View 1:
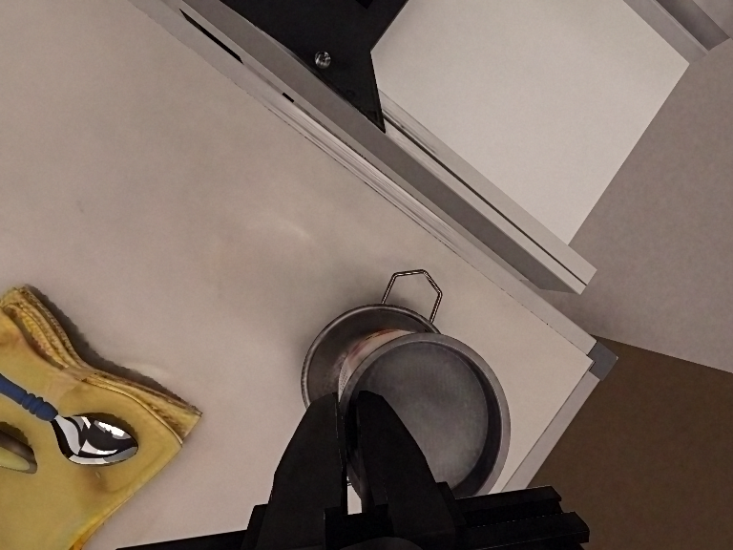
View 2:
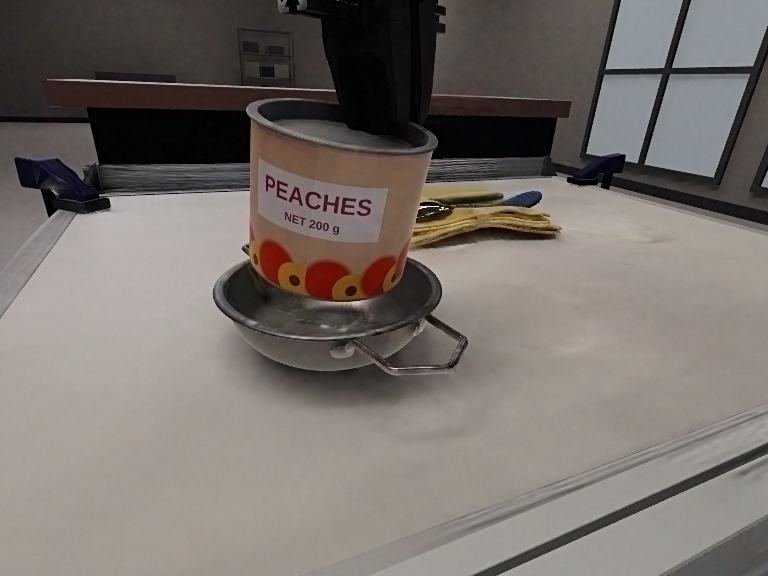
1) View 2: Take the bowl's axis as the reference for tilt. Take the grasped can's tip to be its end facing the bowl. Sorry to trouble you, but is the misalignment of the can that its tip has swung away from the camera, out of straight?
Yes
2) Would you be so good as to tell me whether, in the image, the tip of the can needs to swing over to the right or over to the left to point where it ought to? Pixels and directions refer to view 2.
It needs to swing 7° over to the right.
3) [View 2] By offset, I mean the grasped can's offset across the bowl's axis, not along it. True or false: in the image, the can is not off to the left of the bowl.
False
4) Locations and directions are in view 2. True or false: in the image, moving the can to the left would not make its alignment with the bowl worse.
False
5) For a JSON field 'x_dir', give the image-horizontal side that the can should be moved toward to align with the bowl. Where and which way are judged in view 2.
right
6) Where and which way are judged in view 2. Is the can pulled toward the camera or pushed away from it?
pulled
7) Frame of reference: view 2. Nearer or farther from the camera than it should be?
nearer
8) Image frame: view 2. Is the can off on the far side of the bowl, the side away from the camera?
No
